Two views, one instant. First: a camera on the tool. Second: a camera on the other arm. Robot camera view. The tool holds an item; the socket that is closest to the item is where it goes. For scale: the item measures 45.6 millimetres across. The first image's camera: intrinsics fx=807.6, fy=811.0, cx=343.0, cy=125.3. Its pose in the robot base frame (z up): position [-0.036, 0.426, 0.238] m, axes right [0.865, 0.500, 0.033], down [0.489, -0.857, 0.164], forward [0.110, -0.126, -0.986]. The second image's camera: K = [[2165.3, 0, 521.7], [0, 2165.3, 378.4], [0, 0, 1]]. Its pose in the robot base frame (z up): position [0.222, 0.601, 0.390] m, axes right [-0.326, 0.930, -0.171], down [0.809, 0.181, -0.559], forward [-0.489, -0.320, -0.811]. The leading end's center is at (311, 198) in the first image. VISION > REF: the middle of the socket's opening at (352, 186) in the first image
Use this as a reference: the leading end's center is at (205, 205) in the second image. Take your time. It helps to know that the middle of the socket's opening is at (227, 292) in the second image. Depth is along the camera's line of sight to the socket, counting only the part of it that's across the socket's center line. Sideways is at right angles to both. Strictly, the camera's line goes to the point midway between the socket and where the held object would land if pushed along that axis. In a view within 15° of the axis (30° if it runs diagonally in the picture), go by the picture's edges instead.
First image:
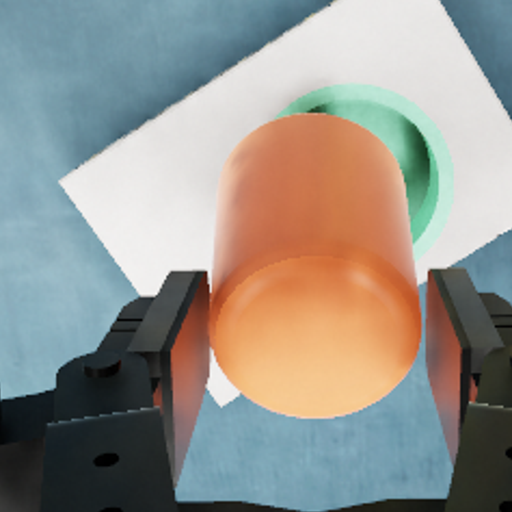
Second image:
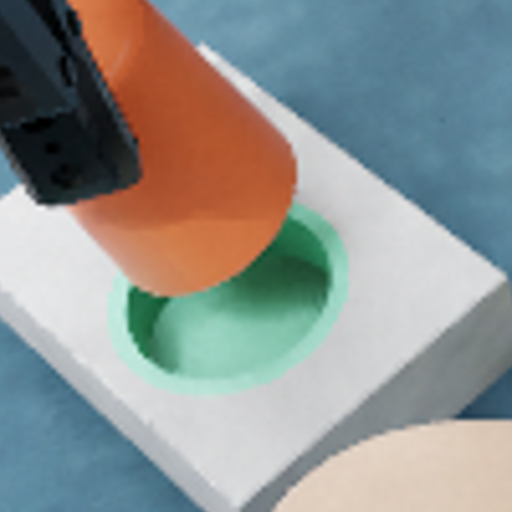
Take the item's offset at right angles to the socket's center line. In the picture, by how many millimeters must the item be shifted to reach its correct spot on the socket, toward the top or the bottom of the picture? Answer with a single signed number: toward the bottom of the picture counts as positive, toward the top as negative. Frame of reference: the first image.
+1.1 mm
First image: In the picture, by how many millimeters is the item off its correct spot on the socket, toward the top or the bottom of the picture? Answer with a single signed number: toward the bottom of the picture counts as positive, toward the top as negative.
-1.1 mm
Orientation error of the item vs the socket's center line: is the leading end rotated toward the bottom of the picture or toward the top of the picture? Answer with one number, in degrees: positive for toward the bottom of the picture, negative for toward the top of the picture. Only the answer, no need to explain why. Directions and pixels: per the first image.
-14.9
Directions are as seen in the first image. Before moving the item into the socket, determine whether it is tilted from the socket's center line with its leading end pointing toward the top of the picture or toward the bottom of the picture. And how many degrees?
Up, 14.9 deg
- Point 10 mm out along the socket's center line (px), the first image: (353, 195)
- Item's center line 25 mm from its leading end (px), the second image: (141, 139)
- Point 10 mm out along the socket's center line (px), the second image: (214, 264)
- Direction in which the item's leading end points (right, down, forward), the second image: [0.41, 0.48, 0.77]
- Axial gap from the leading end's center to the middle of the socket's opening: 17.1 mm
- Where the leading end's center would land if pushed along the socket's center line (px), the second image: (227, 253)
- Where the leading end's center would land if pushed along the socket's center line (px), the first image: (312, 182)
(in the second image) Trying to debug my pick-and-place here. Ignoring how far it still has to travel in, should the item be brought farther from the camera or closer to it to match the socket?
Closer
